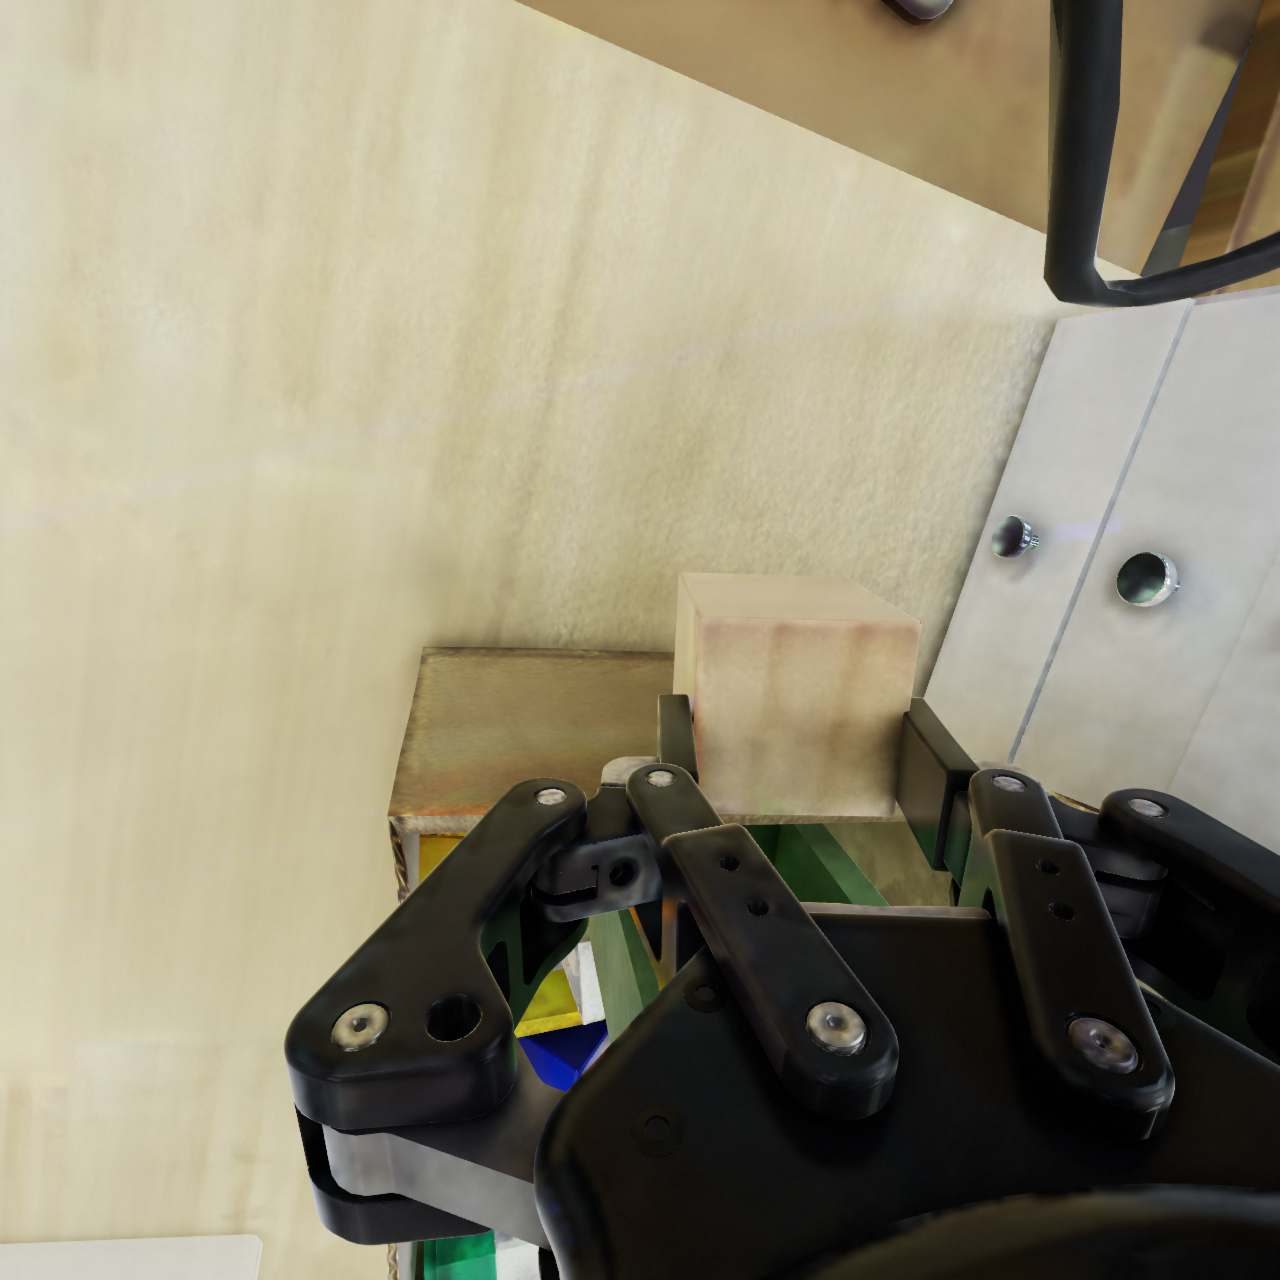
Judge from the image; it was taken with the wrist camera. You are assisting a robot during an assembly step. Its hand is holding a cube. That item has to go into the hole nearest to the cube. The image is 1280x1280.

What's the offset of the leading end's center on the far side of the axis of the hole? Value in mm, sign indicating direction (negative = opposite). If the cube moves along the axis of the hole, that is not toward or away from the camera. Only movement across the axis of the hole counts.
4.5
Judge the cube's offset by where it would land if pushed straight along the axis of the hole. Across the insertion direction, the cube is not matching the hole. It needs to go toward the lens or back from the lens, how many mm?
Toward the lens, 4.5 mm.
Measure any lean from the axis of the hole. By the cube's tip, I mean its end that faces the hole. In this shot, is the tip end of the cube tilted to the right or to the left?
It's tilted to the right.
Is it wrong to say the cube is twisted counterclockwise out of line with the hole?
Yes
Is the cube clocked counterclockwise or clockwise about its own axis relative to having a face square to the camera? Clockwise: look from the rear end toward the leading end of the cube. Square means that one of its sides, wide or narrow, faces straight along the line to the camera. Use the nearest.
counterclockwise
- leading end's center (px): [768, 766]
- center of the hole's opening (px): [736, 863]
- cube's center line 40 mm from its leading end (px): [782, 618]
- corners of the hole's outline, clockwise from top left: [628, 814], [782, 809], [868, 924], [672, 937]
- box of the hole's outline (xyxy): [628, 809, 868, 937]
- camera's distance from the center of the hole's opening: 20.2 cm
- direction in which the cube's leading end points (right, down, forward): [-0.03, 0.96, 0.27]
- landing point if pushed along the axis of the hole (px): [754, 857]
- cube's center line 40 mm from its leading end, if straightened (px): [791, 619]
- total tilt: 3 degrees
